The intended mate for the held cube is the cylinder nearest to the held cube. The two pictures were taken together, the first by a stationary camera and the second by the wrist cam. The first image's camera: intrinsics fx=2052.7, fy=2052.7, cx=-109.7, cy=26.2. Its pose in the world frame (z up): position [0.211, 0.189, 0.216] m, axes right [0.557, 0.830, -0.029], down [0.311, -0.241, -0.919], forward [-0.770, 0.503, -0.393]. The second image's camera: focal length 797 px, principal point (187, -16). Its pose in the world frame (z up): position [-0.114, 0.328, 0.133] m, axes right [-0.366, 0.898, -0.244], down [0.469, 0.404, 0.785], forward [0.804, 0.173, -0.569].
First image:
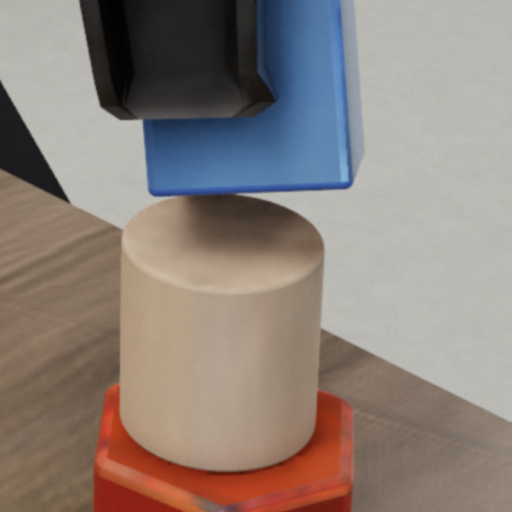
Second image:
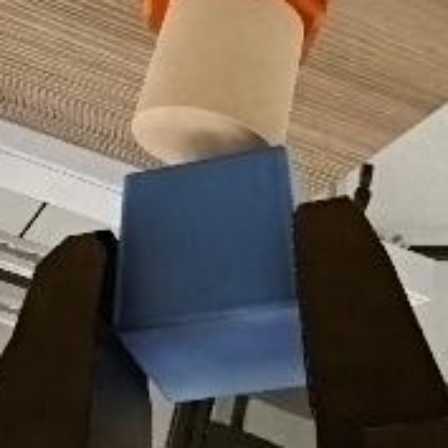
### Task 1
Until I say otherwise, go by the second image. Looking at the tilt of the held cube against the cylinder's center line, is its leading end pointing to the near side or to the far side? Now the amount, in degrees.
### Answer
far side, 15°
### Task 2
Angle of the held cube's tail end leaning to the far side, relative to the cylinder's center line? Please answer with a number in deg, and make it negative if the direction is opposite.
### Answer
-15
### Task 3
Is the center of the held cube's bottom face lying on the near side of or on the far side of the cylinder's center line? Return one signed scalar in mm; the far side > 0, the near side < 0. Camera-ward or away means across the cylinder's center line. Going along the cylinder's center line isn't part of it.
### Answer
+2.6
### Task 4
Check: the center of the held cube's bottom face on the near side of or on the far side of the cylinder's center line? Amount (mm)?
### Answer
far side, 2.6 mm
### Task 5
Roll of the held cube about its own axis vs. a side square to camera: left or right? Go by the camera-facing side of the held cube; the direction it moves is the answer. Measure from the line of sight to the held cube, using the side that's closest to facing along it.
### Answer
left
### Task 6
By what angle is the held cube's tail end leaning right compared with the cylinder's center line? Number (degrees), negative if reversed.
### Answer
+13
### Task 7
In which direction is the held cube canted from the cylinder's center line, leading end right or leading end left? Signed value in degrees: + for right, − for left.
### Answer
-13
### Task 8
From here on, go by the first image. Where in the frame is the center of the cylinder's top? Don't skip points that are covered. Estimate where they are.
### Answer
(222, 238)
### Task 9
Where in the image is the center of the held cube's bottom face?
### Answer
(260, 177)
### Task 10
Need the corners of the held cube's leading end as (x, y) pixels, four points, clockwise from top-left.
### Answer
(177, 165), (365, 157), (353, 190), (147, 198)
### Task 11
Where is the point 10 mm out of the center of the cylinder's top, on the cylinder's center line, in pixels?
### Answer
(224, 176)
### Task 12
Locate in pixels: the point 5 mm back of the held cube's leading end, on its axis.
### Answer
(257, 142)
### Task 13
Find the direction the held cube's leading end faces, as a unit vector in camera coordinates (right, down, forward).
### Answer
[0.09, 0.99, 0.07]
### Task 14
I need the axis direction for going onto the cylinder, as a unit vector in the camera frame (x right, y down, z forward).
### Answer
[0.03, 0.92, 0.39]
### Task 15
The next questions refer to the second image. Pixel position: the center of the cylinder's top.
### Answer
(204, 148)
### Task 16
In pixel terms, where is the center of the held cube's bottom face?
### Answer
(223, 201)
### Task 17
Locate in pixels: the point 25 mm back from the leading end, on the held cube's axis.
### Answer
(228, 335)
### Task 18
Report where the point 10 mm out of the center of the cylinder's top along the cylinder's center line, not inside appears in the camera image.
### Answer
(191, 197)
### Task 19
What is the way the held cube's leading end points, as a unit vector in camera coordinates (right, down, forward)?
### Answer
[0.00, -0.65, 0.76]
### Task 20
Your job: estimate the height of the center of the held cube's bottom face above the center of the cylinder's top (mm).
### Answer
8.2 mm
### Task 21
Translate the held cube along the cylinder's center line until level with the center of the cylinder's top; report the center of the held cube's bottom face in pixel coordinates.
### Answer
(232, 161)
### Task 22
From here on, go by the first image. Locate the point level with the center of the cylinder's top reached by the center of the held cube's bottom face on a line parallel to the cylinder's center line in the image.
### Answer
(257, 227)
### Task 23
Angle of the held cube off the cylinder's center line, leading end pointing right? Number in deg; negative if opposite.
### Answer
+7
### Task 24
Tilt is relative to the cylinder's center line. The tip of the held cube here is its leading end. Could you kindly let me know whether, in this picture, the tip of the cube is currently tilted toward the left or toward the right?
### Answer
The tip is tilted toward the right.
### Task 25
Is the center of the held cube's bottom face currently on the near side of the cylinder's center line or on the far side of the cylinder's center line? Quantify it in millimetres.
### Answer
far side, 3.9 mm
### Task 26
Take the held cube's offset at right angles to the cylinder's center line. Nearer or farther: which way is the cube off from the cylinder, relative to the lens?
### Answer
Farther
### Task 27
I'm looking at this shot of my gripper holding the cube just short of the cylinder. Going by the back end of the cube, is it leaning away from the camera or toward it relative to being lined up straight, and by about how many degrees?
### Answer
Away from the camera, 18°
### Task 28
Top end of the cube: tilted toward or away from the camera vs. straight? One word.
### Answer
away
